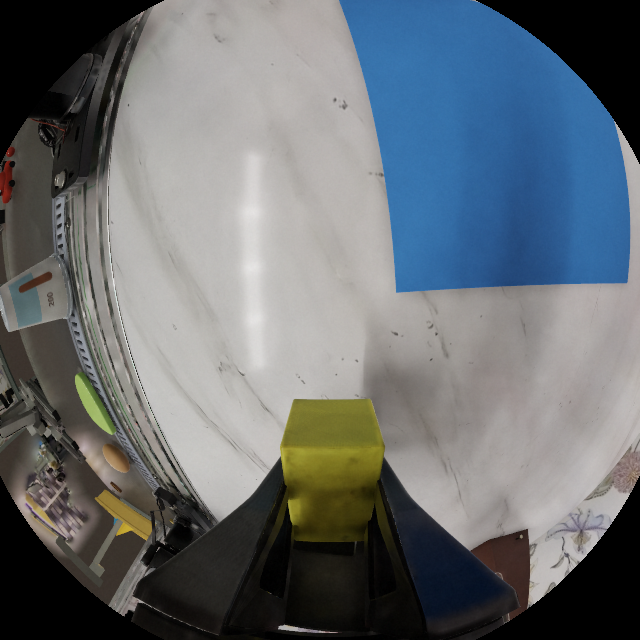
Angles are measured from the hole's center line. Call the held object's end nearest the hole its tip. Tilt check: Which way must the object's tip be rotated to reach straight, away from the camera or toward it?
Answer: The tip must be rotated 10.0° away from the camera.
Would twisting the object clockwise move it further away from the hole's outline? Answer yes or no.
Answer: No
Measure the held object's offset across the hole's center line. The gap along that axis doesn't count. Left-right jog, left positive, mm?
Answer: 3 mm
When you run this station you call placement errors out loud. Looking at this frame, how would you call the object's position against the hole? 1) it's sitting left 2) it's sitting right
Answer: 2
